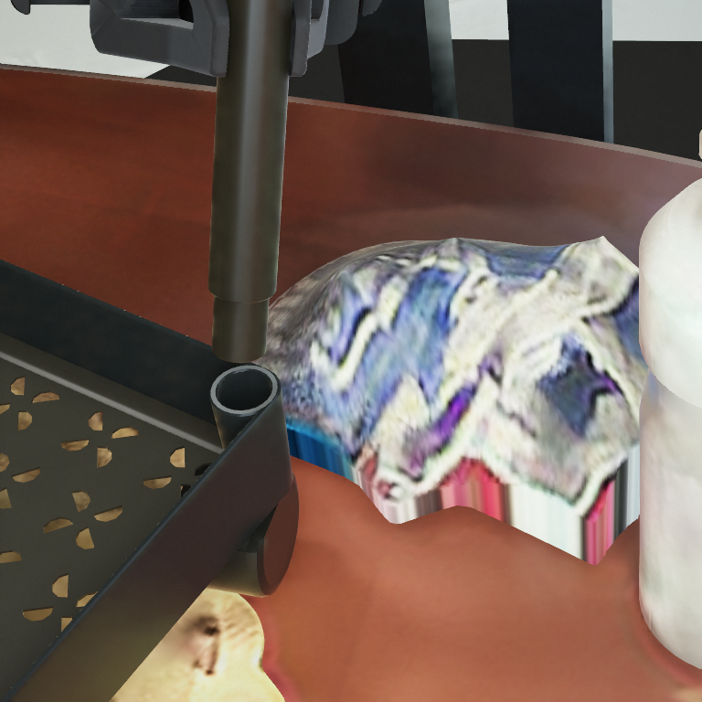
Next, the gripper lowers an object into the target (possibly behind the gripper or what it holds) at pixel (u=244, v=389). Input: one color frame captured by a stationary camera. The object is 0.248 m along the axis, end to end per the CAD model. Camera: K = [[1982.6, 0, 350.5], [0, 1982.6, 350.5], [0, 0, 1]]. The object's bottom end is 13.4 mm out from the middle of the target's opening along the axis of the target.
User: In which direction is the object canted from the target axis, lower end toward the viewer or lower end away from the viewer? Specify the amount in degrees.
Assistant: toward, 17 degrees
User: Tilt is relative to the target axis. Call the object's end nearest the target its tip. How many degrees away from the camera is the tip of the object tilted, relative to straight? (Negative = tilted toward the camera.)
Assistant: -17°
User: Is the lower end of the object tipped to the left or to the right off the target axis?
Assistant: left
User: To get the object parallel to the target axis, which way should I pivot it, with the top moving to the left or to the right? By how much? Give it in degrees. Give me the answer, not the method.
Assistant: left, 13 degrees
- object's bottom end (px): [238, 351]
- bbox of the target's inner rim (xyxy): [216, 369, 271, 409]
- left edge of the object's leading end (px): [211, 351]
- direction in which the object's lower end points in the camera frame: [-0.07, 0.90, 0.44]
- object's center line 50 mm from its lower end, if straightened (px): [208, 199]
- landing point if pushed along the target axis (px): [246, 388]
